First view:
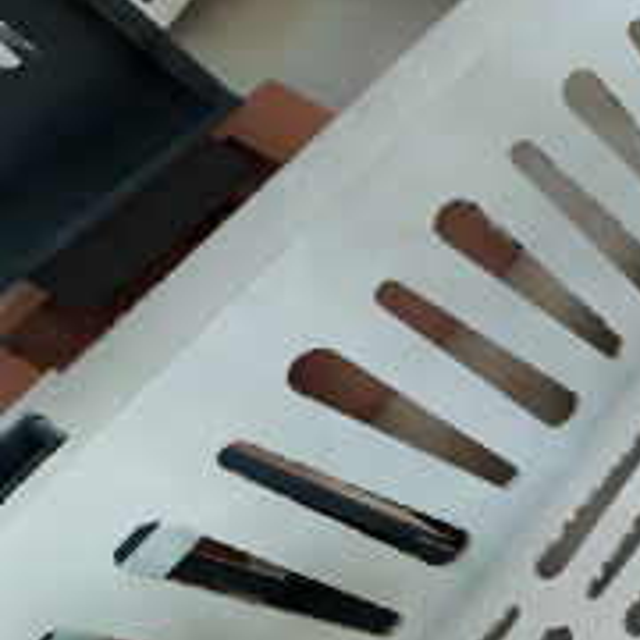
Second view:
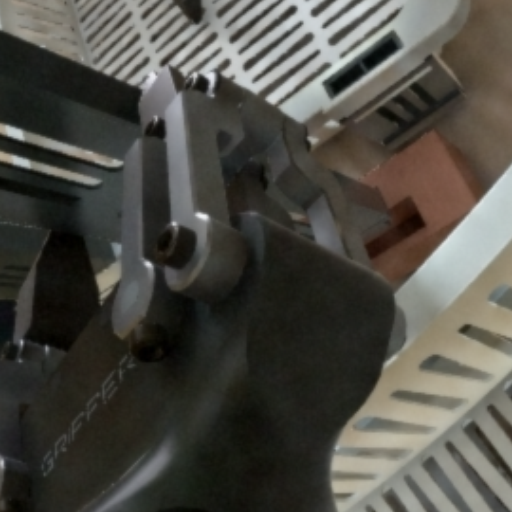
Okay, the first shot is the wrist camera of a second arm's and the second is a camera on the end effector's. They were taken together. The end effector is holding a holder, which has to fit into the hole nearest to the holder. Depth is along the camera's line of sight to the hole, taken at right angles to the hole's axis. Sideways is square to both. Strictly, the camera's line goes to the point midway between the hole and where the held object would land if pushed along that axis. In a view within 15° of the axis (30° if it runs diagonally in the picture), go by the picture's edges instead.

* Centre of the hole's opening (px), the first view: x=145, y=249
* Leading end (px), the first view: x=160, y=230
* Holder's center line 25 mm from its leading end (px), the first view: x=60, y=162
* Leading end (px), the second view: x=355, y=237
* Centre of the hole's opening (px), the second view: x=369, y=240
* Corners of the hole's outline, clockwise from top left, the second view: x=317, y=254, x=410, y=195, x=426, y=225, x=330, y=284
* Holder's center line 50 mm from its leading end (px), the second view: x=295, y=221
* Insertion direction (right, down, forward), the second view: [0.57, 0.22, 0.79]
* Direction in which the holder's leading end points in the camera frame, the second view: [0.63, 0.25, 0.73]
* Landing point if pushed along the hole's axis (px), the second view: x=358, y=238
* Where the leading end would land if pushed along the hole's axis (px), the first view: x=177, y=240
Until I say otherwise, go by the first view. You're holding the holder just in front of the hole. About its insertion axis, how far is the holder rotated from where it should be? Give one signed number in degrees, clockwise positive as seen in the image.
+2.0°
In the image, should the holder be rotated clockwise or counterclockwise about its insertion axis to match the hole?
counterclockwise
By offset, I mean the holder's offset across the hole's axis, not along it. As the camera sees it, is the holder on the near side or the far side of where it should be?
the near side
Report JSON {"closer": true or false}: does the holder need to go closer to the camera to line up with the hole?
{"closer": false}
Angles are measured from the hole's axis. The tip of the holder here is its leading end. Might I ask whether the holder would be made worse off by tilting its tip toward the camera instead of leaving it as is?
No
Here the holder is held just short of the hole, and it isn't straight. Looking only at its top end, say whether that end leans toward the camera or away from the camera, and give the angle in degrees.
Toward the camera, 4.5°
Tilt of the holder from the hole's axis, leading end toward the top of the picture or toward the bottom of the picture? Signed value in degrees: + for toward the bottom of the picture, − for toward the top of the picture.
2.5
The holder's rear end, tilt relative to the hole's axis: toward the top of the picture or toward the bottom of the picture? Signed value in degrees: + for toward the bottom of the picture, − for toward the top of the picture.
-2.5
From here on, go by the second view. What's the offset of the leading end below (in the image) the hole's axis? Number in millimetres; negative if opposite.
-0.2
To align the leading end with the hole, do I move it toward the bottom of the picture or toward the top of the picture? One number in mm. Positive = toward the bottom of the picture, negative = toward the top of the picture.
0.2
